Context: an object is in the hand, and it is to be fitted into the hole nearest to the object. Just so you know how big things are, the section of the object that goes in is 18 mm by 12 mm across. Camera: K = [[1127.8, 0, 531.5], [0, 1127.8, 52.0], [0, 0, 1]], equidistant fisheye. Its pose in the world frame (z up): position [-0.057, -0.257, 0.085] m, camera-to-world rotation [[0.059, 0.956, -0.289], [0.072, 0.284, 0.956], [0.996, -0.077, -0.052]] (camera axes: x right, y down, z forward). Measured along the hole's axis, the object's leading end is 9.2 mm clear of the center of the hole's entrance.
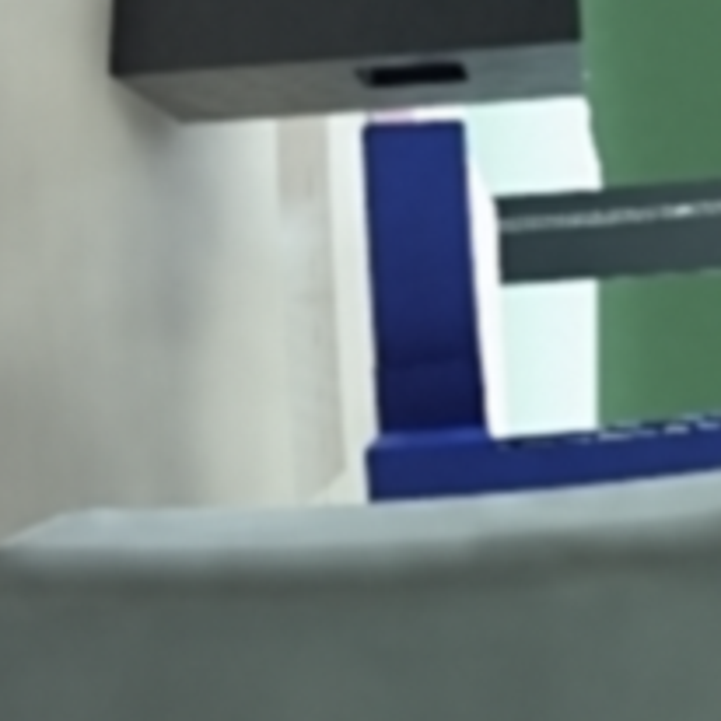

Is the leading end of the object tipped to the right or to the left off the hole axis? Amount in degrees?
1° left
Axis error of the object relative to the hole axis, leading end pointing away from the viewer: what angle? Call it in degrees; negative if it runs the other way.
-1
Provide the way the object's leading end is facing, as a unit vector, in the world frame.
[-1.00, -0.03, -0.02]
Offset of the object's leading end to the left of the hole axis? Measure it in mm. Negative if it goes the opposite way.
0.0
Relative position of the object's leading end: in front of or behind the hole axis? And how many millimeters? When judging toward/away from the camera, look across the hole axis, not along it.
Can't tell exactly from this view: probably between 5.0 mm in front and 5.0 mm behind. I'd look again from closer, or from another side.
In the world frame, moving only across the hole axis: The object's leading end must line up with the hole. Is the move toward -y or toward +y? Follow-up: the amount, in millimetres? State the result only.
0.1 mm -y
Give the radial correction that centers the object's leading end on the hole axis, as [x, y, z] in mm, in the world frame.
[0.0, -0.1, 0.0]
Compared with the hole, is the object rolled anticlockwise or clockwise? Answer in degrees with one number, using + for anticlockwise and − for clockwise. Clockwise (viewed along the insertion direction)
-7
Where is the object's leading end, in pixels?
(413, 126)
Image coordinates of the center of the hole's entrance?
(411, 75)
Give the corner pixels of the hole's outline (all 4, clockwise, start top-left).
(350, 69), (461, 61), (470, 81), (366, 88)
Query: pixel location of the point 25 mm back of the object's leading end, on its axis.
(422, 269)
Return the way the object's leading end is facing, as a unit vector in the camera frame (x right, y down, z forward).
[-0.08, -0.96, 0.26]
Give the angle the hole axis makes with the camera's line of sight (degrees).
74
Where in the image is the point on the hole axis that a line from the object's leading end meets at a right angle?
(413, 126)
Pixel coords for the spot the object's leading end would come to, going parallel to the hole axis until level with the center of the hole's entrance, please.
(411, 75)
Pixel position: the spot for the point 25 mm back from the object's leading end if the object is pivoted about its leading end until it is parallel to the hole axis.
(418, 269)
